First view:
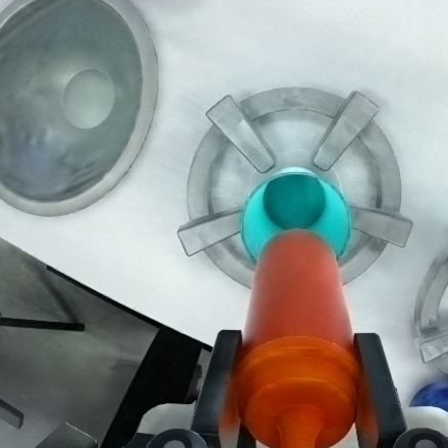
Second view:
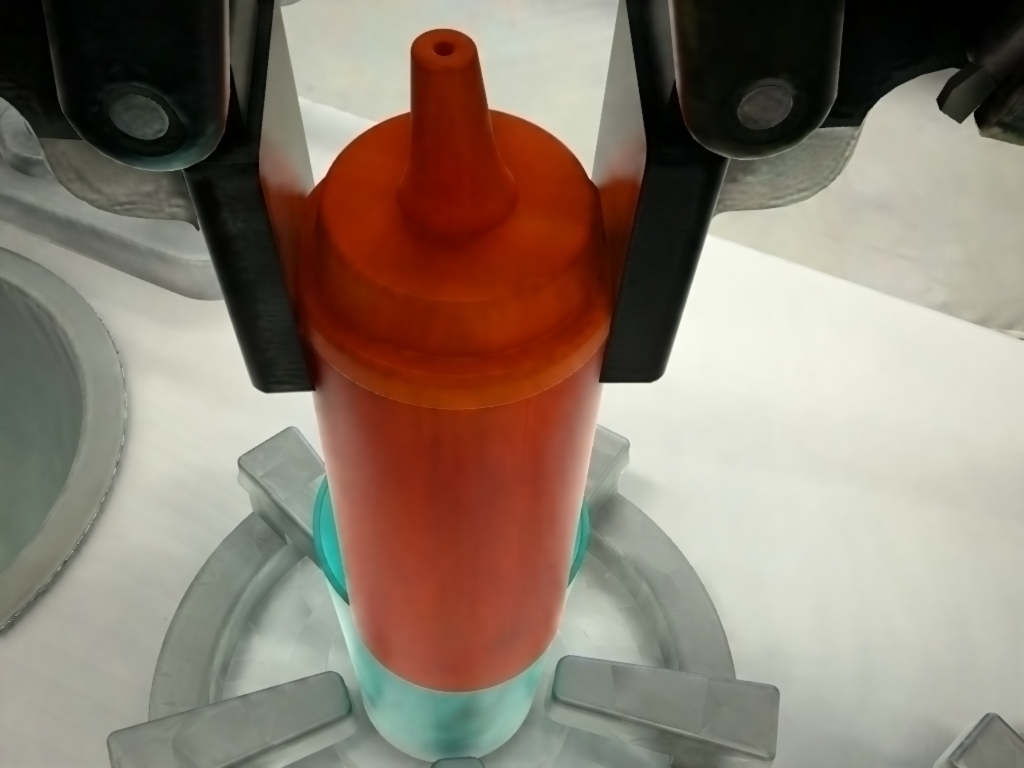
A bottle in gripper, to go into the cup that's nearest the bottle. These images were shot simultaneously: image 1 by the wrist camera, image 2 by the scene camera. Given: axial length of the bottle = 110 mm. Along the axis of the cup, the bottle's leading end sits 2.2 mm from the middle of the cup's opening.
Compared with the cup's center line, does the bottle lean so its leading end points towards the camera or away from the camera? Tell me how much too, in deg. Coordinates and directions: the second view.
Away, 0.4 degrees
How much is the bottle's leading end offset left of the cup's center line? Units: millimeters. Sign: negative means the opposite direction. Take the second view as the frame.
-1
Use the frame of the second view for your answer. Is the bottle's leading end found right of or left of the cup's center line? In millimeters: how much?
Right, 1 mm
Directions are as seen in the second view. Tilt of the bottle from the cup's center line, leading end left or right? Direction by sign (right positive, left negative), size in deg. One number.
-0.6
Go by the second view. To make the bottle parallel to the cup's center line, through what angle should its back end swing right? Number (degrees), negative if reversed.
-0.6
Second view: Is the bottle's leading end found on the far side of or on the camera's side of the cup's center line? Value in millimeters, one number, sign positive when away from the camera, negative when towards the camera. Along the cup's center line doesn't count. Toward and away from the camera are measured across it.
-17
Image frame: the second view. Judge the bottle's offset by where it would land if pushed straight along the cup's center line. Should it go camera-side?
No.
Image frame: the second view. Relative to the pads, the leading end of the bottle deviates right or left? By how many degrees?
Left, 2.2 degrees
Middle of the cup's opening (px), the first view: [295, 227]
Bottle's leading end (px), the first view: [296, 266]
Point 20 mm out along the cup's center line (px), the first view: [296, 240]
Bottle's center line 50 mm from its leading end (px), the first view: [301, 319]
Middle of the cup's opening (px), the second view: [451, 514]
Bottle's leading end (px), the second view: [457, 595]
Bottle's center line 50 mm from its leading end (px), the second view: [467, 413]
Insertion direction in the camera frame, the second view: [-0.05, 0.63, 0.78]
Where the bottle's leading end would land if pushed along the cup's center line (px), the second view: [457, 601]
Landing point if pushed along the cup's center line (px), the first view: [296, 264]
